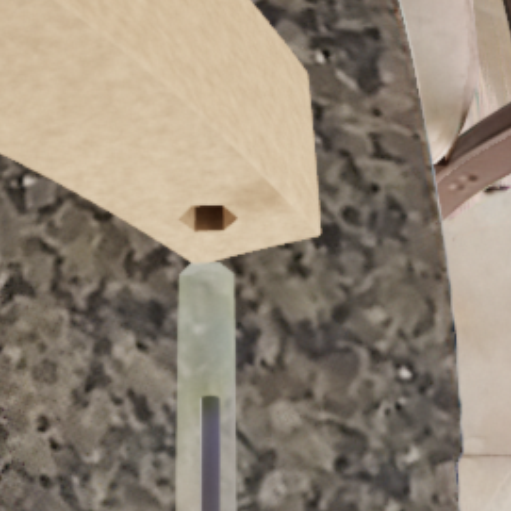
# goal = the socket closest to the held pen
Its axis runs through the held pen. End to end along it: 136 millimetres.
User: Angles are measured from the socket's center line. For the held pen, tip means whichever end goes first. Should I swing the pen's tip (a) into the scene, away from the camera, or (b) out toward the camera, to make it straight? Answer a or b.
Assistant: b
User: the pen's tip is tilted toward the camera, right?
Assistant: no
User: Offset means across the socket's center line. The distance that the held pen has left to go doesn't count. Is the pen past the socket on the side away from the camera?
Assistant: No
